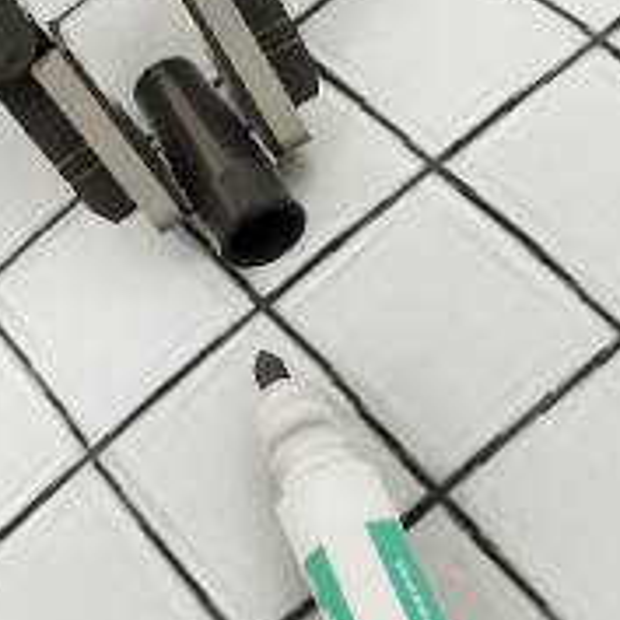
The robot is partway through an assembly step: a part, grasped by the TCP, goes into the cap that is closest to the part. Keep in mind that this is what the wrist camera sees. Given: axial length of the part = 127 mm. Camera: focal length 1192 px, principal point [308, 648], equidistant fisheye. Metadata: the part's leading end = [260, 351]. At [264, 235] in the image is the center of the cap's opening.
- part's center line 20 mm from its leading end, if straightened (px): [319, 453]
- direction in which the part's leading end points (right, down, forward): [-0.37, -0.86, 0.35]

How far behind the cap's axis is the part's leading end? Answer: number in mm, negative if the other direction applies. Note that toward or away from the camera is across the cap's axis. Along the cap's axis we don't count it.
-6.0
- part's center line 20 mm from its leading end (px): [310, 457]
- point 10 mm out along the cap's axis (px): [291, 276]
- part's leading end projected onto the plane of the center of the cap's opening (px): [199, 247]
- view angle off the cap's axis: 52°

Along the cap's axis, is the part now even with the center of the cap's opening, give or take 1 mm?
no

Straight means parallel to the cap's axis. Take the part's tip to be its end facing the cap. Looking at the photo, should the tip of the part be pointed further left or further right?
It should be pointed further left.

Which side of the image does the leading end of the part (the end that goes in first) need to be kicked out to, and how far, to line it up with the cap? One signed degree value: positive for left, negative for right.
4°
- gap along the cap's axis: 23.5 mm
